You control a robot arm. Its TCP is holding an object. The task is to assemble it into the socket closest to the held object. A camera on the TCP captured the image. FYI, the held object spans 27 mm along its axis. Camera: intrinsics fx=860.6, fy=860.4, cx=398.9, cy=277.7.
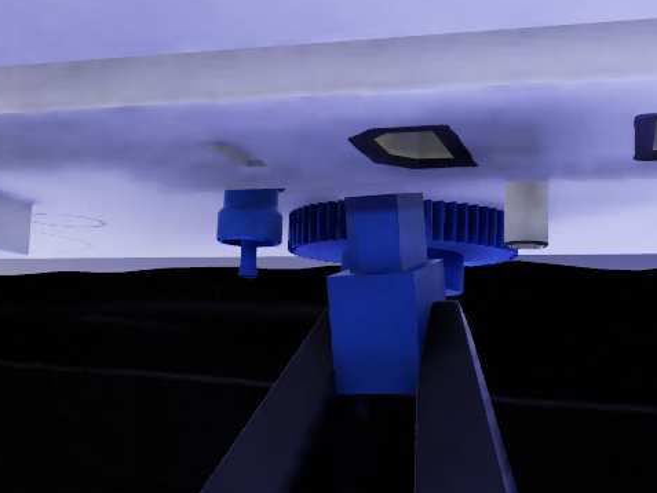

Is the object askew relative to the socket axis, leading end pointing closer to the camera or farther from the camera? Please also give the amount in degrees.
Closer, 11 degrees
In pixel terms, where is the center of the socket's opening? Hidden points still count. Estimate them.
(412, 149)
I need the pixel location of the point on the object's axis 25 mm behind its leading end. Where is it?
(396, 366)
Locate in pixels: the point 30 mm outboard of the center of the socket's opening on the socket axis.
(407, 358)
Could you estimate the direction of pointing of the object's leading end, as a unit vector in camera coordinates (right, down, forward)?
[-0.07, -0.99, -0.09]
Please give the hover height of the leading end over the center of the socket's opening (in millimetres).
6.7 mm
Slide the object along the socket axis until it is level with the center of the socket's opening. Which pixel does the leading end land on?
(384, 148)
